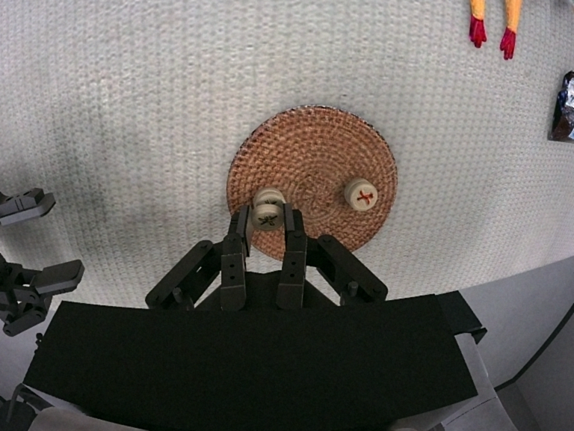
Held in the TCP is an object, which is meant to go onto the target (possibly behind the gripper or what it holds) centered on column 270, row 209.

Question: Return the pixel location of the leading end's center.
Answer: (267, 213)

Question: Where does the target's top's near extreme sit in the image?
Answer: (269, 195)

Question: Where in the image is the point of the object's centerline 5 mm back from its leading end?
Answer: (267, 218)

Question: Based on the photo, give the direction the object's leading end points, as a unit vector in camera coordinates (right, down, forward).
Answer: [-0.05, -0.78, 0.62]

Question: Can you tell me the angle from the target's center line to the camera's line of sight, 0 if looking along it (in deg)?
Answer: 28.8 degrees

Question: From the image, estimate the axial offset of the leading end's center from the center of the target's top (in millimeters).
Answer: 7.1 mm

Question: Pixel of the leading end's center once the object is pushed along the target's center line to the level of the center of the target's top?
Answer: (267, 209)

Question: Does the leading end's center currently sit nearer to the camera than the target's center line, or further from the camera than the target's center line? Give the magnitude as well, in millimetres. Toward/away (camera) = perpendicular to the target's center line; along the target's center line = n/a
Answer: nearer, 0.6 mm

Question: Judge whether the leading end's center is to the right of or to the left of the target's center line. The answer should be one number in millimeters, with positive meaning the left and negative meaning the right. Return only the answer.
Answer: 3.0

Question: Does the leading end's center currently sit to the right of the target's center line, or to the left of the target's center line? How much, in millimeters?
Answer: left, 3.0 mm

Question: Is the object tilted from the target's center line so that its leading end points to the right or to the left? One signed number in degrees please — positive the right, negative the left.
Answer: 3.4

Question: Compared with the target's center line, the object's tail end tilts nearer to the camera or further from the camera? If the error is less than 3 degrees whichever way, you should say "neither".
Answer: further

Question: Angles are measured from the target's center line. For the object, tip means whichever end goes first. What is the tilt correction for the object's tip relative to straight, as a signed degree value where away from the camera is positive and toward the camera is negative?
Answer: +21.2°
